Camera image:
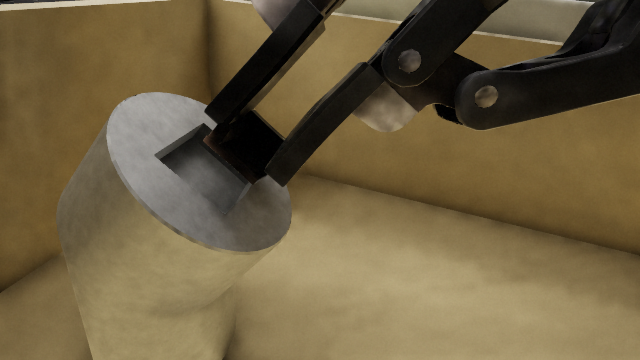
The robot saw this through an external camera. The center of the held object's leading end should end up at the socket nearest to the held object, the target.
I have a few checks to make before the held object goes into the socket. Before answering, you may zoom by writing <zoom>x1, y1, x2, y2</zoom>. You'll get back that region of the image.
<zoom>100, 60, 330, 290</zoom>
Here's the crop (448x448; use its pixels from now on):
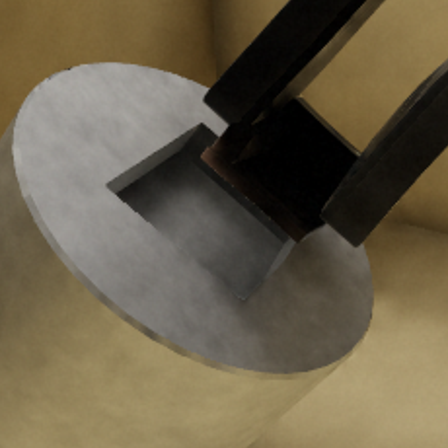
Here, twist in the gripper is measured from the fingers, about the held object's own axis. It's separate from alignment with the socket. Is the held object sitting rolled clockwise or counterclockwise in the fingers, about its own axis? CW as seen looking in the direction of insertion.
clockwise
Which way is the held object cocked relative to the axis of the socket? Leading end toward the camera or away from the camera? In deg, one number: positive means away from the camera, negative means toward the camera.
-12.4
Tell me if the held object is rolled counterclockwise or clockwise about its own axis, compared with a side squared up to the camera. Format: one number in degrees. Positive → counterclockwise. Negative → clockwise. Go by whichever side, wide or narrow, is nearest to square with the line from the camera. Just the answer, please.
-6.7
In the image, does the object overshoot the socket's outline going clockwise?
Yes.
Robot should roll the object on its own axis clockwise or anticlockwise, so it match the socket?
anticlockwise
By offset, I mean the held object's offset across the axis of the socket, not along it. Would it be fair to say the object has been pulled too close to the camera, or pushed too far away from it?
pushed
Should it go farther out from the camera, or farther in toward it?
Farther in toward the camera, 4.9 mm.
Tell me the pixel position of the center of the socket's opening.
(222, 206)
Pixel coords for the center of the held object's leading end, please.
(274, 189)
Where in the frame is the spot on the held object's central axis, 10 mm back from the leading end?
(318, 138)
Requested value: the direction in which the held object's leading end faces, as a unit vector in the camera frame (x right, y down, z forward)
[-0.67, 0.70, 0.24]
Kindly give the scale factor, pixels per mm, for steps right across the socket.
7.4
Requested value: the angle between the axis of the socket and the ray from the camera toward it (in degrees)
55.0
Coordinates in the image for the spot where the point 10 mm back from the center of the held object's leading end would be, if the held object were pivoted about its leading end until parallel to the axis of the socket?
(316, 143)
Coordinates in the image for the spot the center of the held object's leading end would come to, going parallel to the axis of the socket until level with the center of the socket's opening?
(256, 209)
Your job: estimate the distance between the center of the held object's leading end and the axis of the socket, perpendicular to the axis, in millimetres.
6.2
